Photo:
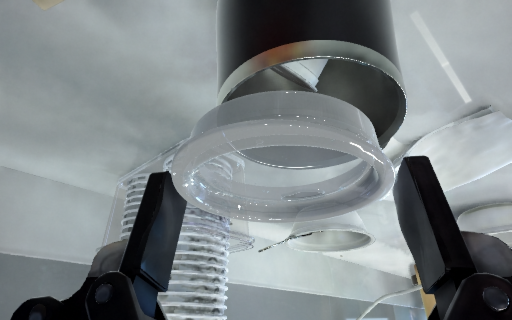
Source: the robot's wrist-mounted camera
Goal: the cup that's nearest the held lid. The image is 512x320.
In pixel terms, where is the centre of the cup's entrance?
[307, 127]

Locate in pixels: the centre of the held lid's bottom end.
[281, 151]

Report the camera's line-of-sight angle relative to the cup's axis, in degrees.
55°

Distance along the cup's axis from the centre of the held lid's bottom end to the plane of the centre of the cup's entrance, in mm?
13.9 mm

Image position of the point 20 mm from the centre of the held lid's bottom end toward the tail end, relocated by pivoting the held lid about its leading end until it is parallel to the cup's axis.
[283, 198]

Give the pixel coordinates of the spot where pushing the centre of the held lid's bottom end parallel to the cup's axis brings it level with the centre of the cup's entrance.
[280, 123]

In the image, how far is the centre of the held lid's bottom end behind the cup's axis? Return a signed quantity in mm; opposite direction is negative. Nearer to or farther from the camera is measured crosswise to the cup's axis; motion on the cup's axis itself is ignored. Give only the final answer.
-4.7

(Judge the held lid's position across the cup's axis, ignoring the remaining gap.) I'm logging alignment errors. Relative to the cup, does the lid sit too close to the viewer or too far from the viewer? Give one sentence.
It sits too close to the viewer.
